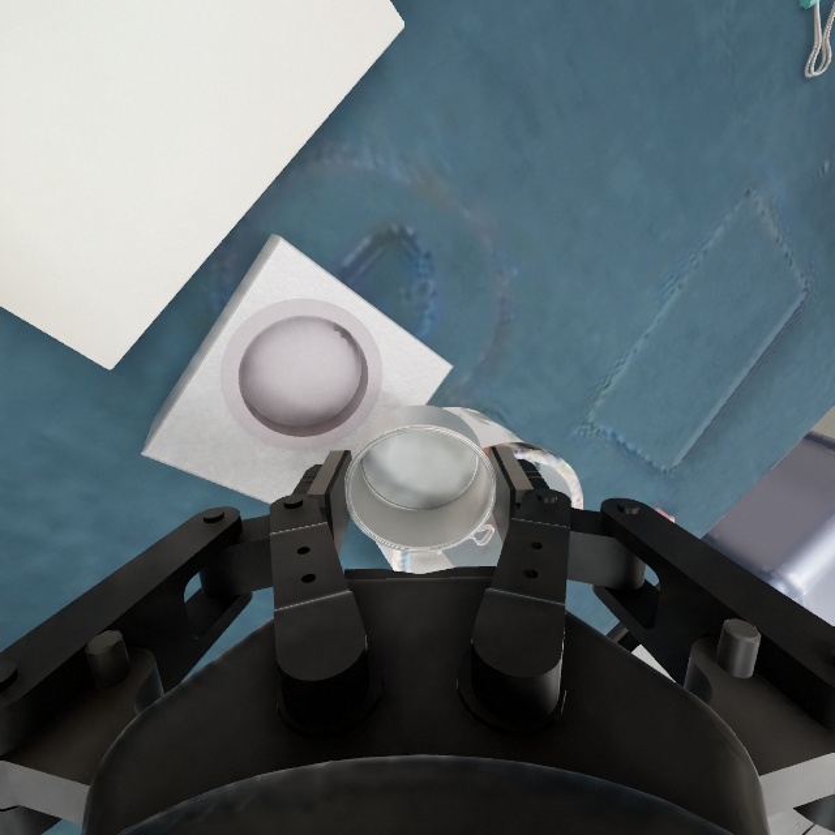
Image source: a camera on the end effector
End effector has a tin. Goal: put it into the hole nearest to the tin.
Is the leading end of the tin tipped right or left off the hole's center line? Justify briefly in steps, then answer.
Leading end at (419, 460)
20 mm back along its center line: (420, 491)
If it were straight, that would be at (441, 488)
The difference has a component of 20.3 px left
At about 2.81 px/mm, that's 20.3 / 2.81 = 7.2 mm
Its rear end leans asin(7.2 / 20) = 21° that way, so its leading end points right
Final answer: Right

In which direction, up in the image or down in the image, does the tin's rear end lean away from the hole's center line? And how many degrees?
Down, 1 deg

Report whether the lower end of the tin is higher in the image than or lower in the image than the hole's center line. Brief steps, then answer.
Leading end at (419, 460), hole at (306, 379)
Gap along the axis ≈ 34.5 mm
Pushed straight in, it lands at (390, 424)
Its miss has a component of 56.1 px down in the image
Scale that way ≈ 2.22 px/mm
Offset = 56.1 / 2.22 = 25.3 mm
Final answer: Lower

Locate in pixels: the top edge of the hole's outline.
(299, 315)

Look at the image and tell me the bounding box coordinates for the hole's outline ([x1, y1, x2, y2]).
[238, 315, 368, 436]

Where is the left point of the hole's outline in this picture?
(239, 387)

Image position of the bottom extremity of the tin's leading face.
(419, 511)

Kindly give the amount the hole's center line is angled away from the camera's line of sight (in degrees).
20 deg

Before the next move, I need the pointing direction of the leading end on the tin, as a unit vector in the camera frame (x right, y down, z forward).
[-0.01, -0.43, 0.90]

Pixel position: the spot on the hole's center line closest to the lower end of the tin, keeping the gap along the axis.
(323, 412)
